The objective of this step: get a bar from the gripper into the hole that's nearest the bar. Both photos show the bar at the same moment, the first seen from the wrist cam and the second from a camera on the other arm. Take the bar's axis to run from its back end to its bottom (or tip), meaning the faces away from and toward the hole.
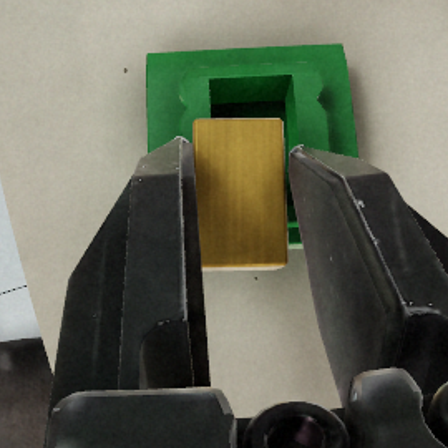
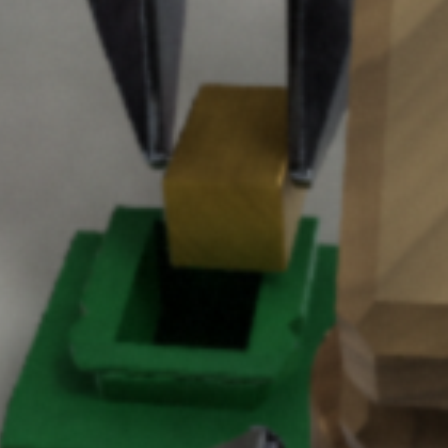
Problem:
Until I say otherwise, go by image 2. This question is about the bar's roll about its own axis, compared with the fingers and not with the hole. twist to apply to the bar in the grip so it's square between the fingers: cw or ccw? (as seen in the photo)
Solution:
ccw
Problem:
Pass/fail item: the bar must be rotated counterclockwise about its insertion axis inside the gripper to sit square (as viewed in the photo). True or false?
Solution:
True
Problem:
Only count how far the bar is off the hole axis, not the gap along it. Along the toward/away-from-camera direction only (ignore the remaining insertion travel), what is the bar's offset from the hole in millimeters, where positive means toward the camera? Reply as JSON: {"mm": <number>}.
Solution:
{"mm": -12}
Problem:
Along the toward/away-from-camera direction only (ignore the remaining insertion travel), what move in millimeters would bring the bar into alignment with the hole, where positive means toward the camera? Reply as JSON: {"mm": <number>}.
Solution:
{"mm": 12}
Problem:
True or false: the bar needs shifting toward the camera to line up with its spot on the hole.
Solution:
True
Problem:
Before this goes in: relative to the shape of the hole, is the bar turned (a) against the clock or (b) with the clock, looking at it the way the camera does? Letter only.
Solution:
b
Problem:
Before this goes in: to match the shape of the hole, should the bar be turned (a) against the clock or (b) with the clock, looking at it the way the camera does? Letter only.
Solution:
a
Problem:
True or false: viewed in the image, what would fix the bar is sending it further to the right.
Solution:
False
